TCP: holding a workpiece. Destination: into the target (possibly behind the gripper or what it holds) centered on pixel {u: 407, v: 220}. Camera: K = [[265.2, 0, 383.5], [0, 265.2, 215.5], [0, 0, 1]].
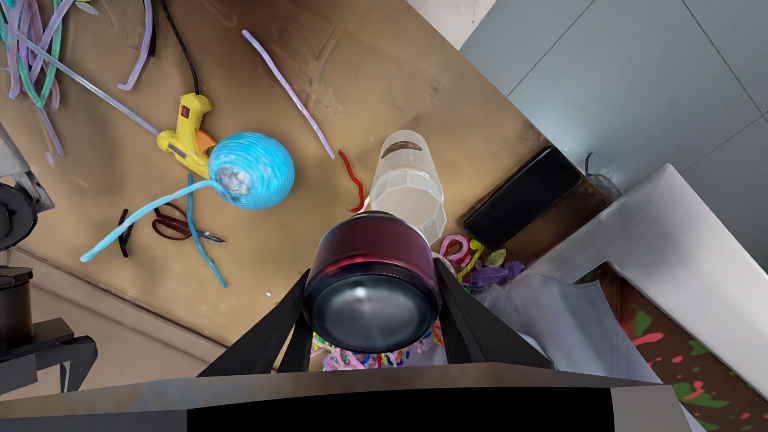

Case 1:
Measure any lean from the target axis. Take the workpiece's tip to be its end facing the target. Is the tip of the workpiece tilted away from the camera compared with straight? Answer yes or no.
no

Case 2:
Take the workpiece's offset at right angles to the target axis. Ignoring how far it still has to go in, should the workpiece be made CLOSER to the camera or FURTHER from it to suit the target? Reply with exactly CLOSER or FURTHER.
FURTHER

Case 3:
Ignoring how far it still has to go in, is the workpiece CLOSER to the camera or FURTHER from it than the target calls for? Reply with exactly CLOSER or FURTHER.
CLOSER

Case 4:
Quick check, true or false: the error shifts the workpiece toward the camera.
True

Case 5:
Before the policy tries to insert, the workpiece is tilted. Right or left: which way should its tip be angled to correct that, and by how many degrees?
Right, 4 degrees

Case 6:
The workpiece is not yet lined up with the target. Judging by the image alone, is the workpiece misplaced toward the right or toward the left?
Toward the left
